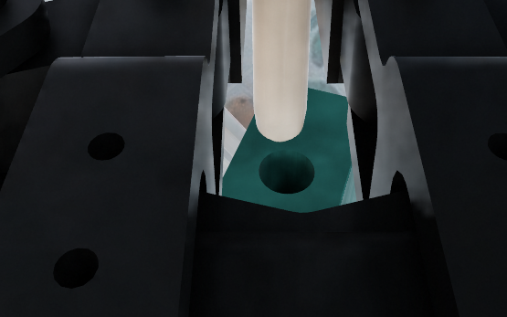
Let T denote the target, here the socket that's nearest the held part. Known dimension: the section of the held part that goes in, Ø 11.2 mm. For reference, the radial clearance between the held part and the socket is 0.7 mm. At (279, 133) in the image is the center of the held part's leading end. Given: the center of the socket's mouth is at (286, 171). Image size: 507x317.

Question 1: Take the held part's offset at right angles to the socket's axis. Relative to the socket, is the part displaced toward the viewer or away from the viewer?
Away from the viewer

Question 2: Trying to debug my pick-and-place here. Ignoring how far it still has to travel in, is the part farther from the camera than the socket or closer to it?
Farther

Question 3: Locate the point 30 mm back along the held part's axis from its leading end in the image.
(281, 21)

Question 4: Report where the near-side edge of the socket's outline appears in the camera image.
(286, 194)

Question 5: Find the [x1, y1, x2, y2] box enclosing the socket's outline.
[258, 150, 314, 193]

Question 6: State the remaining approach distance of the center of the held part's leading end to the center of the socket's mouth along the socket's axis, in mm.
10.1 mm

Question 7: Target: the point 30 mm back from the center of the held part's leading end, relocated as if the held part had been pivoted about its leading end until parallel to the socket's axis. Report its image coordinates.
(282, 21)

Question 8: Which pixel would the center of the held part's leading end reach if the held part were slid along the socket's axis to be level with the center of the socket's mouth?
(278, 165)

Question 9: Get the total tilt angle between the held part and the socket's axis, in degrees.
1°
